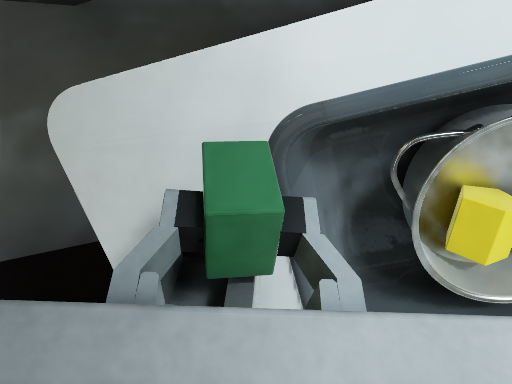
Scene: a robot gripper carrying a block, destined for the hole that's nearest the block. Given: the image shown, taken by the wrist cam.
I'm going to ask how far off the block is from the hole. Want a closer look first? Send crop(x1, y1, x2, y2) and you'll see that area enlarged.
crop(100, 130, 340, 370)
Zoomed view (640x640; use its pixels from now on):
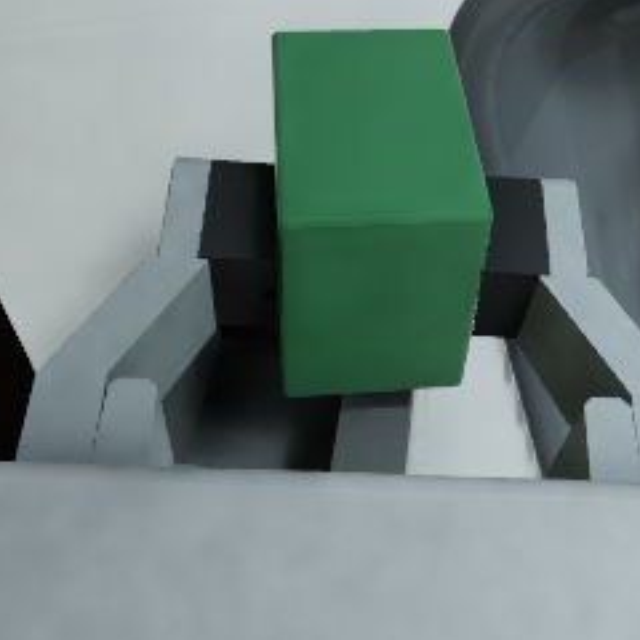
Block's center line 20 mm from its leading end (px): (368, 202)
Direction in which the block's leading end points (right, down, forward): [-0.07, 0.72, 0.69]

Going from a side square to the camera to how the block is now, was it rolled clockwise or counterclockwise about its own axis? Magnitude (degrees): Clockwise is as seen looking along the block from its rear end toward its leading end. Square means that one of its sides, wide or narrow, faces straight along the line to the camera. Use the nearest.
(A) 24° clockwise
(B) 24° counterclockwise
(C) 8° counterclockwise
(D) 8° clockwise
C

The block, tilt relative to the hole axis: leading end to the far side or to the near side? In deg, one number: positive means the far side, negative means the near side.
0
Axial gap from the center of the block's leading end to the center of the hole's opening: 13.7 mm

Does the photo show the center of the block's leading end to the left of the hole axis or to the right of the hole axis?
Right

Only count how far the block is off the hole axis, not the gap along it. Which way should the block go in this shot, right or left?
It should go left.
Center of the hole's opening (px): (263, 359)
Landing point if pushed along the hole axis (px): (364, 344)
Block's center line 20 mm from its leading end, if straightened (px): (360, 202)
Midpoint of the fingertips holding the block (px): (374, 185)

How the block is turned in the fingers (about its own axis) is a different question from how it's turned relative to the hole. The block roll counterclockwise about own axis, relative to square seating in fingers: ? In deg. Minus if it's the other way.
6

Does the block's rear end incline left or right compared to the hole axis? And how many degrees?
3° right
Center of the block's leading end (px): (362, 291)

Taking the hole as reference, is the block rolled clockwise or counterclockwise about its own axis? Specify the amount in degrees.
12° counterclockwise

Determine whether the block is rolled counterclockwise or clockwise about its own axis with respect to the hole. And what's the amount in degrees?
12° counterclockwise
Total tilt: 3°
